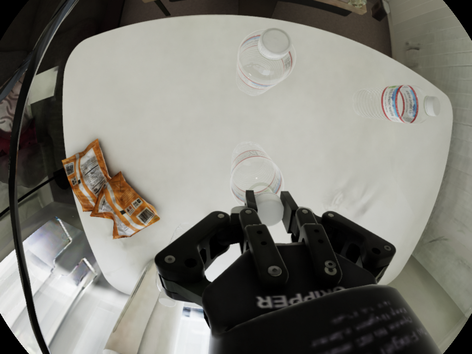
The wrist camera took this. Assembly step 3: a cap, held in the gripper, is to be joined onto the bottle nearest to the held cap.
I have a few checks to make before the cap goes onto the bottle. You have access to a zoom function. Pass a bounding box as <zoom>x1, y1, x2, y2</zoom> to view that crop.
<zoom>210, 150, 310, 250</zoom>
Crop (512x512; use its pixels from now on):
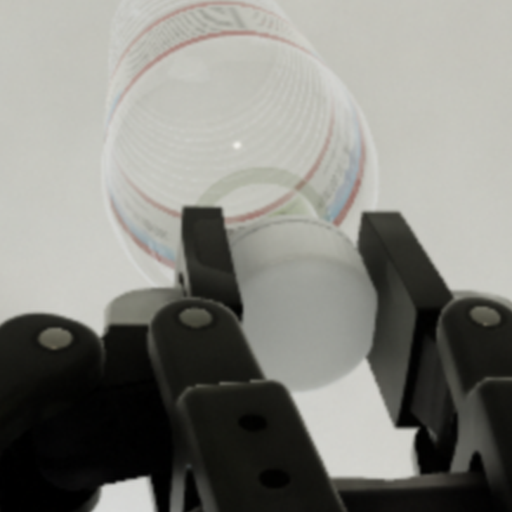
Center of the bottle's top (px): (259, 240)
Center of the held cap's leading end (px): (286, 286)
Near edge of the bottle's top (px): (237, 173)
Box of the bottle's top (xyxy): [185, 171, 332, 306]
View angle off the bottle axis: 26 deg
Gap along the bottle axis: 21.5 mm
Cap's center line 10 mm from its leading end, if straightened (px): (295, 313)
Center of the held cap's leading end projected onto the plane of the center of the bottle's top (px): (268, 235)
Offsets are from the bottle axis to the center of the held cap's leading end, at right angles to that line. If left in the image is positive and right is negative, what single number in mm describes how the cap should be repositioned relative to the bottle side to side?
+1.9 mm
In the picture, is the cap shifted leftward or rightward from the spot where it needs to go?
It's shifted rightward.
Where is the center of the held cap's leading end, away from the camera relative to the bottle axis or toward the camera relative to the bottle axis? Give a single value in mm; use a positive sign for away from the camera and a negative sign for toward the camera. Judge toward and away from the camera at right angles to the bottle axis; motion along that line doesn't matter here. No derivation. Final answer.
-0.3
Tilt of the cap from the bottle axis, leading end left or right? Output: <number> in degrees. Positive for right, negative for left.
1
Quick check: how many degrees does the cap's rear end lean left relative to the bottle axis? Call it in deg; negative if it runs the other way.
1
